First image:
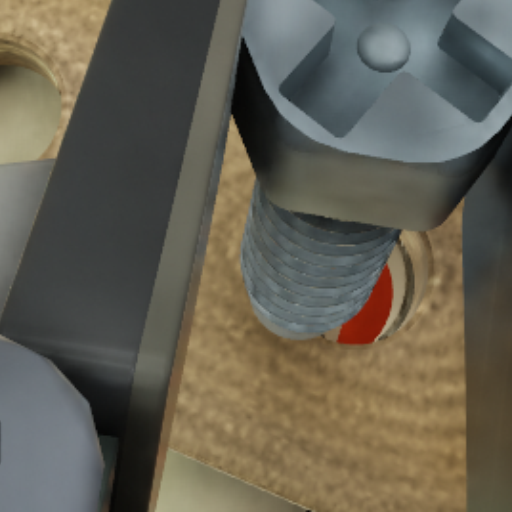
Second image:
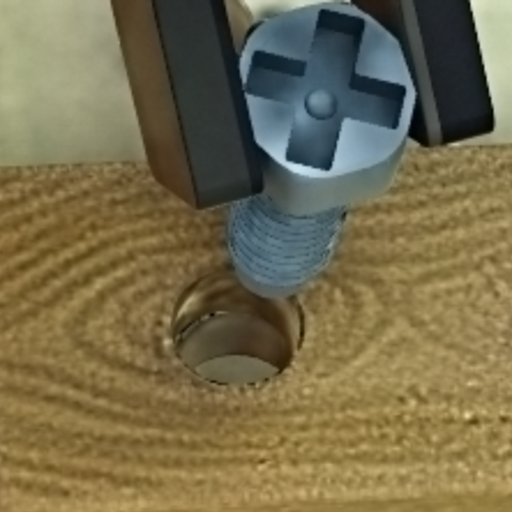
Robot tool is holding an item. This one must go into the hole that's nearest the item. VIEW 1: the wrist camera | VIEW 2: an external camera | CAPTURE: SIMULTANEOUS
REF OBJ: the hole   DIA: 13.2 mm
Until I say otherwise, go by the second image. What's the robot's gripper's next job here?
Tilt the item's rear end 3° to the left and 10° further from the camera, pivoting on its leading end. Move the item 3.1 mm to the left and 5.2 mm nearer to the camera. Then guide it straight in.
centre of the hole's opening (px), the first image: (355,267)
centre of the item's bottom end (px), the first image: (297,292)
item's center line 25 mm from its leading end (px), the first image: (334,189)
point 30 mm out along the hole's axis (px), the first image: (397,209)
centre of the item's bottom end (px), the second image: (273,261)
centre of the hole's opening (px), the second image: (235,324)
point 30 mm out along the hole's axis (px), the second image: (250,183)
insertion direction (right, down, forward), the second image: [-0.02, 0.41, 0.91]
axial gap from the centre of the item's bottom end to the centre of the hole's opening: 4.6 mm
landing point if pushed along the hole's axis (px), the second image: (270,282)
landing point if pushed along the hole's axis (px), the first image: (294,298)
